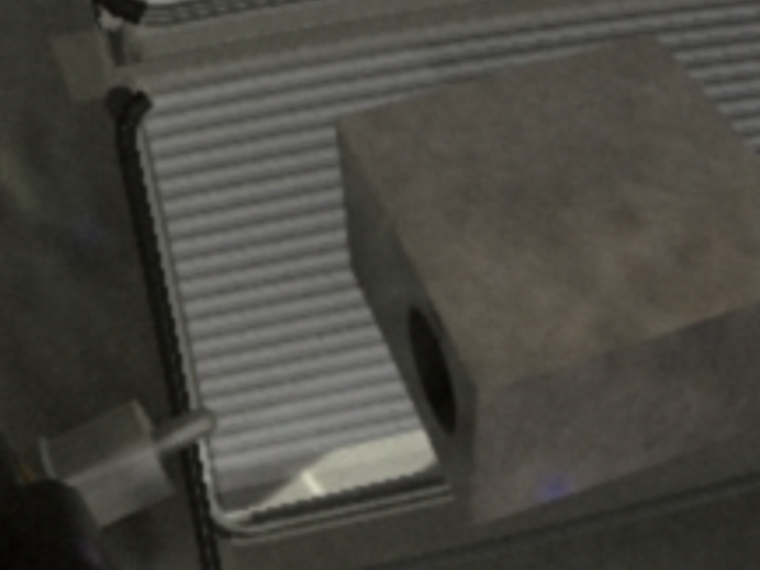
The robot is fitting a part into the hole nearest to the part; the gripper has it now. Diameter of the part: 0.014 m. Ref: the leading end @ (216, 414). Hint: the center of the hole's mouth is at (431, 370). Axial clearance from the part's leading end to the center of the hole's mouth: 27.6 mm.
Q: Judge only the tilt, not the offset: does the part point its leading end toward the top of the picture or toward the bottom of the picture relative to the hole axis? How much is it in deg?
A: 9.2° up
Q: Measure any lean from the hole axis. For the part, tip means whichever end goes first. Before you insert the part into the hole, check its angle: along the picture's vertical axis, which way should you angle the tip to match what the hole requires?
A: Down
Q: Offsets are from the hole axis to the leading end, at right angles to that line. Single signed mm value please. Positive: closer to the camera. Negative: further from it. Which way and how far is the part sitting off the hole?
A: 3
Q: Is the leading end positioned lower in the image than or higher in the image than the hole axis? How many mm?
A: 2 mm higher
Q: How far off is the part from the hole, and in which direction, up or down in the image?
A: 2 mm up
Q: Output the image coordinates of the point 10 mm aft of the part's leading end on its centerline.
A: (142, 451)
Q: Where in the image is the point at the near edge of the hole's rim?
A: (446, 366)
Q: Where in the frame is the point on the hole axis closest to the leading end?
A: (222, 434)
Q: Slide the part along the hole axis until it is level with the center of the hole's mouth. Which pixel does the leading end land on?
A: (430, 349)
